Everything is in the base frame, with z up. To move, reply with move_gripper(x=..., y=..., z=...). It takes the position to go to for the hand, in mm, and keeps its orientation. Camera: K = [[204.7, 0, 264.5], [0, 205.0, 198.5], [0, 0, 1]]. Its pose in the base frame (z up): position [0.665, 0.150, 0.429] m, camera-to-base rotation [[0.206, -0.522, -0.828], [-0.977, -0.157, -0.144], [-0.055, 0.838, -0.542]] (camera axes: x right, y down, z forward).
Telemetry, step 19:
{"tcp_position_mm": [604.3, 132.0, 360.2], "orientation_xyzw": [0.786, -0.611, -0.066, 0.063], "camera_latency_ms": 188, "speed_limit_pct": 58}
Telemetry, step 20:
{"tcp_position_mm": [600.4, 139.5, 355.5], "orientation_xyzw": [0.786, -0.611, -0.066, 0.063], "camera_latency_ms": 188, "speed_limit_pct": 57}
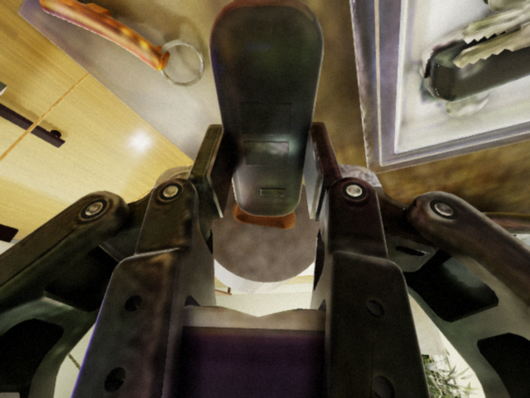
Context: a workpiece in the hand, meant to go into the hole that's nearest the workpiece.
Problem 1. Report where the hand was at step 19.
[604.3, 132.0, 360.2]

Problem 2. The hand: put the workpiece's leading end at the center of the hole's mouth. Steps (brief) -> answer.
Now at [600.4, 139.5, 355.5]
Move by [-8.3, 0.2, -2.4]
x: 600.4 - 8.3 = 592.1
y: 139.5 + 0.2 = 139.7
z: 355.5 - 2.4 = 353.1
Final answer: move_gripper(x=592.1, y=139.7, z=353.1)
